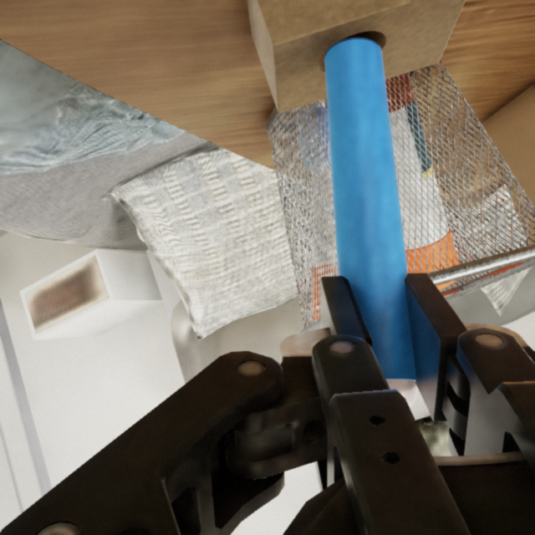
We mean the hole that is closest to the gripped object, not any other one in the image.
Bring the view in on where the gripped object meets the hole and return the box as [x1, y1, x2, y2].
[210, 0, 530, 320]
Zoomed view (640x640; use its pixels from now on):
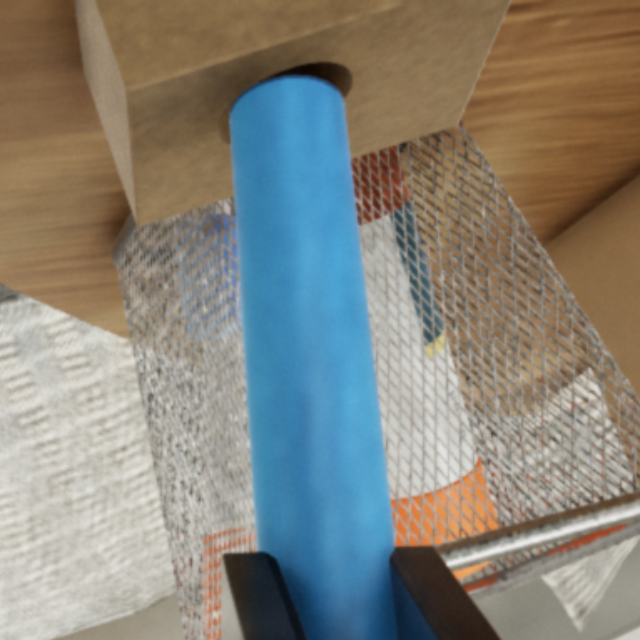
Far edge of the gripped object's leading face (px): (296, 145)
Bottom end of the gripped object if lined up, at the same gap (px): (299, 146)
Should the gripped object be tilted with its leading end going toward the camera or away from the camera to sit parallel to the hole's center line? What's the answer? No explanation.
Toward
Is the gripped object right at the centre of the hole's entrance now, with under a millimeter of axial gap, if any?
No
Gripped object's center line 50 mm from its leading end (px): (313, 419)
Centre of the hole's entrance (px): (284, 106)
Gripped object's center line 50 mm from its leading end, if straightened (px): (401, 419)
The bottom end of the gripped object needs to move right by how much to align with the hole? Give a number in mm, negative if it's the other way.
0.1
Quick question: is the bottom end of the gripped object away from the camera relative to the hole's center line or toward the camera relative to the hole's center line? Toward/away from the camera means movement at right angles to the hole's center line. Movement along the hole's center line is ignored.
Toward
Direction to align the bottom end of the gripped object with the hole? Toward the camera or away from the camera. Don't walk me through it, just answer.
Away
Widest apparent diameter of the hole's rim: 146 px
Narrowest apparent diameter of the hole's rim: 63 px
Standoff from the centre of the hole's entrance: 7.4 mm
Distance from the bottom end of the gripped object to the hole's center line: 13.2 mm
